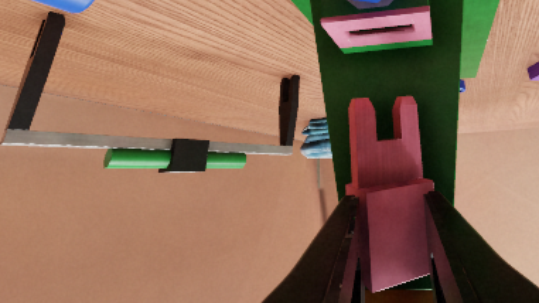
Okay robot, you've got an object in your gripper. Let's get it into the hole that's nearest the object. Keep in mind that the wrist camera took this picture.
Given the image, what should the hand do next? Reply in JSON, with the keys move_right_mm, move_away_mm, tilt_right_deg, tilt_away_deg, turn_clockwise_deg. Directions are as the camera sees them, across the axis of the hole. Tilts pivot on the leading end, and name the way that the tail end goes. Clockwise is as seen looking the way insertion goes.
{"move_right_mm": -0.2, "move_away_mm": 1.7, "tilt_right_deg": -1, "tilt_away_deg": -10, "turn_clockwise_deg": -36}

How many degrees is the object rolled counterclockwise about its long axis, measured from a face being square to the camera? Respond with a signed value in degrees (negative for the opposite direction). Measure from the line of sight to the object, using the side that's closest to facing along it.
-28

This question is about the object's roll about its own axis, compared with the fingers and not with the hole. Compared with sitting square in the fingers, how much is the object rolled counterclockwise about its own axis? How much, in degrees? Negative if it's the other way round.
-28

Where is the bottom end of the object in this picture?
[383, 97]

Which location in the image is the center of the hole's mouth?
[379, 32]

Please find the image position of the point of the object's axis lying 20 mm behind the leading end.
[388, 170]

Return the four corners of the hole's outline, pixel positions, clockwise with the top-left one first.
[345, 32], [412, 24], [413, 32], [349, 38]

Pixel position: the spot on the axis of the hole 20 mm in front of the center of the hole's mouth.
[382, 94]

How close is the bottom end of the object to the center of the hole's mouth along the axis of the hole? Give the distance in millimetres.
21.1 mm

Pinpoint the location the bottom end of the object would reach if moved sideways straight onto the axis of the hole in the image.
[382, 98]

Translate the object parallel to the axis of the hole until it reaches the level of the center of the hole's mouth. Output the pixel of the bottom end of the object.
[380, 29]
